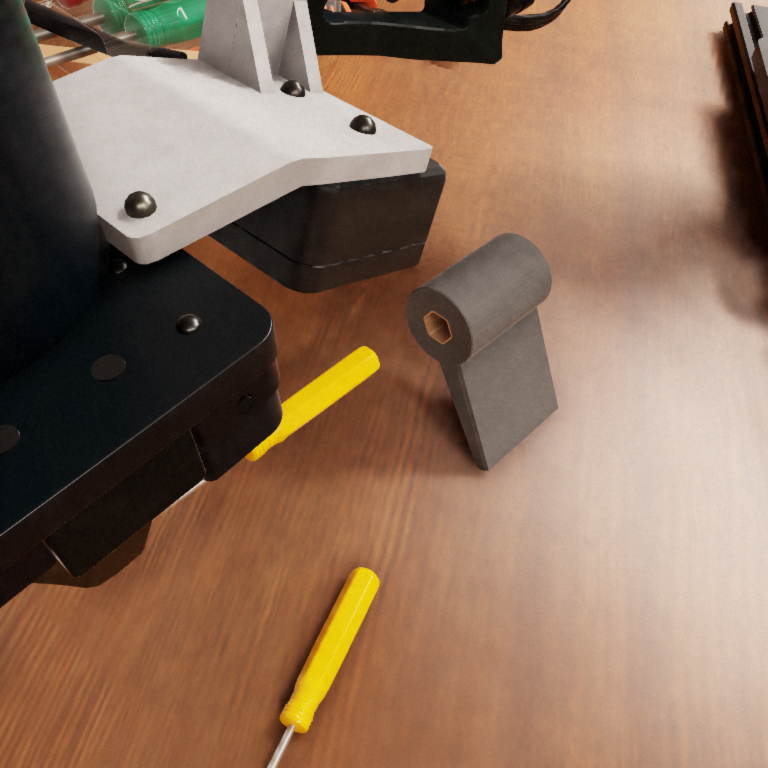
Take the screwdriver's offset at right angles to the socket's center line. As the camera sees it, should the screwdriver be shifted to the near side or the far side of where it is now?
the near side

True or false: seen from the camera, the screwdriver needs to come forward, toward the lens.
True

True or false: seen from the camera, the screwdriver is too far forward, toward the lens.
False

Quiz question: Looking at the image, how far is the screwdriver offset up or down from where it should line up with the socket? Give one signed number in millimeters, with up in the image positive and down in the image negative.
+4.6 mm

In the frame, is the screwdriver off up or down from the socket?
up
